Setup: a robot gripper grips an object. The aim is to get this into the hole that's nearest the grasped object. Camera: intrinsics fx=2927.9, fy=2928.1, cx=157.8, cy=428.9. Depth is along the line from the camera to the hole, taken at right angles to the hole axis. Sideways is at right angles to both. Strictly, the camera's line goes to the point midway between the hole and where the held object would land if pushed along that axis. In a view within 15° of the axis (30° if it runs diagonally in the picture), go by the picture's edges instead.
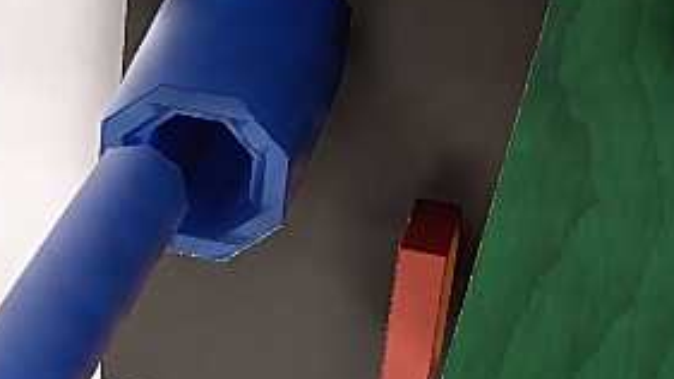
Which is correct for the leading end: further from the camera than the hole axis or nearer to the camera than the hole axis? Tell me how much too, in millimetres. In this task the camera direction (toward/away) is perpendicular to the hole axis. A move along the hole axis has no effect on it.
2.1 mm nearer
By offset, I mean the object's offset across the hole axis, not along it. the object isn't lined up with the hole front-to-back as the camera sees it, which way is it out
forward, toward the camera
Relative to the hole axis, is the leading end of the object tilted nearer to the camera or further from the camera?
Further
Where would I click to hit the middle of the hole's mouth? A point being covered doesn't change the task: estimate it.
(192, 174)
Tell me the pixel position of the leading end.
(143, 183)
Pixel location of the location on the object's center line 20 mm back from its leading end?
(94, 261)
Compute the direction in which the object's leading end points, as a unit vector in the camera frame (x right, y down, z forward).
[0.20, -0.41, 0.89]
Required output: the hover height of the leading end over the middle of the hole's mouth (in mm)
7.8
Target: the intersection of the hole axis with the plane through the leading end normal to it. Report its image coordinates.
(172, 217)
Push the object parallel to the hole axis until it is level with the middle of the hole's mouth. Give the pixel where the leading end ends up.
(164, 140)
